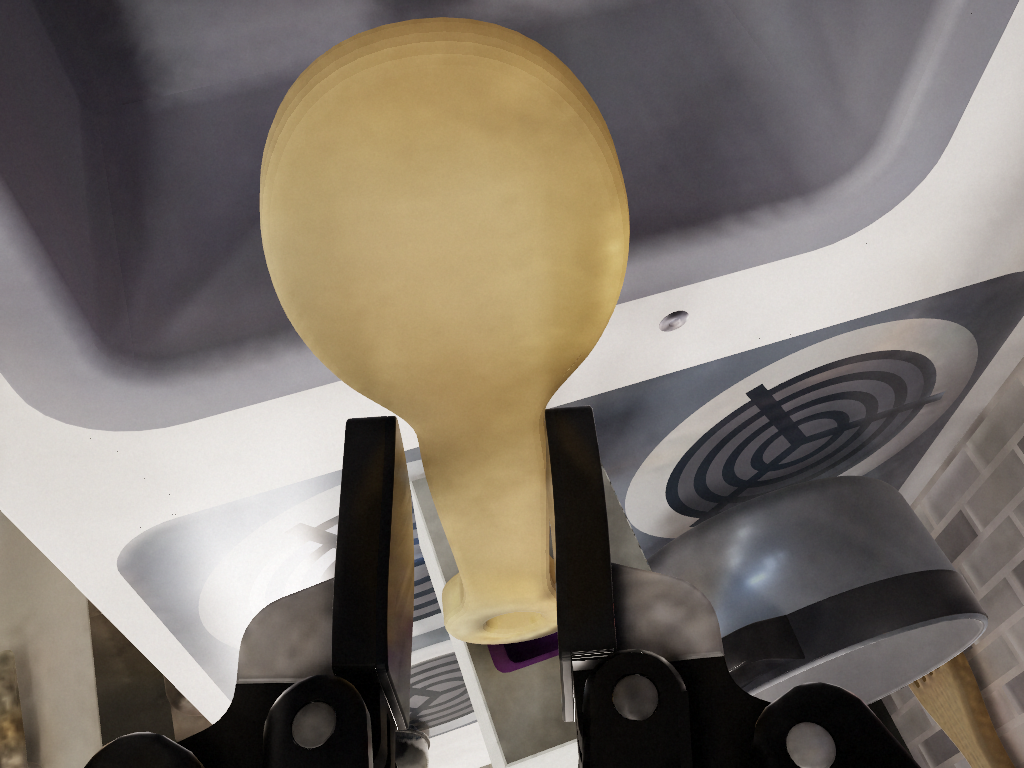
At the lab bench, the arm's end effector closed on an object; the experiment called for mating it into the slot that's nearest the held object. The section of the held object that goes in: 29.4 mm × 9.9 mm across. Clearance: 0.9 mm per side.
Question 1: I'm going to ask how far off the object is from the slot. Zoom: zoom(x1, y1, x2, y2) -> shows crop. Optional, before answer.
zoom(220, 318, 670, 768)
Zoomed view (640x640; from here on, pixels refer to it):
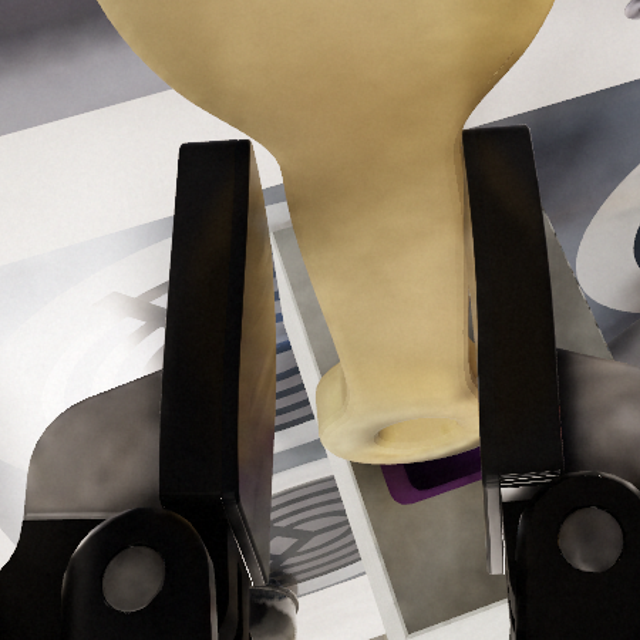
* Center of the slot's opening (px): (492, 428)
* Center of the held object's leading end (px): (419, 435)
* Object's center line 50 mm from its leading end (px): (400, 306)
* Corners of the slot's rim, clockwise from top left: (389, 426), (567, 366), (596, 430), (413, 494)
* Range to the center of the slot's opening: 23.2 cm
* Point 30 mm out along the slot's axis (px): (505, 354)
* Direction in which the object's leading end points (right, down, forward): [0.05, 0.54, 0.84]
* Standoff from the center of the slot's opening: 0.0018 m
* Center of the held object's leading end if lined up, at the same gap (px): (493, 424)
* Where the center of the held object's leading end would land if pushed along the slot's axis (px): (419, 439)
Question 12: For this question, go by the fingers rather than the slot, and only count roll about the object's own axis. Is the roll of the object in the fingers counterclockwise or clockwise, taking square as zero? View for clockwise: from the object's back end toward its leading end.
Counterclockwise
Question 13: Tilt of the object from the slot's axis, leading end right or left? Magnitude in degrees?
Right, 3.7 deg
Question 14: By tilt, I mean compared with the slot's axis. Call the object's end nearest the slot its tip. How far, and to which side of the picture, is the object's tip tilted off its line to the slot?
3.7° to the right
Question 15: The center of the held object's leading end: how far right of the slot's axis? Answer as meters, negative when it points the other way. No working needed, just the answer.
-0.0115
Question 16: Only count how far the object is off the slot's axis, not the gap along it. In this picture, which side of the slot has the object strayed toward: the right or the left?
It has strayed toward the left.
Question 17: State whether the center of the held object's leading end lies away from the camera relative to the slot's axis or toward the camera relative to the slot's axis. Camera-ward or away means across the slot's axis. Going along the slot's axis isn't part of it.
Toward
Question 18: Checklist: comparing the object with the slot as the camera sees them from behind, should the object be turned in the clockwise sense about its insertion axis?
No
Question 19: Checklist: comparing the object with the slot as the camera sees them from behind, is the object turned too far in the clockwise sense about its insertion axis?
Yes
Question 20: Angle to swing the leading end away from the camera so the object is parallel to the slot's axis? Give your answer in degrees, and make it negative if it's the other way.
-1.2
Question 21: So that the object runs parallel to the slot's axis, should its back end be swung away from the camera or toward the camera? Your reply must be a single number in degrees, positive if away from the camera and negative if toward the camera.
1.2
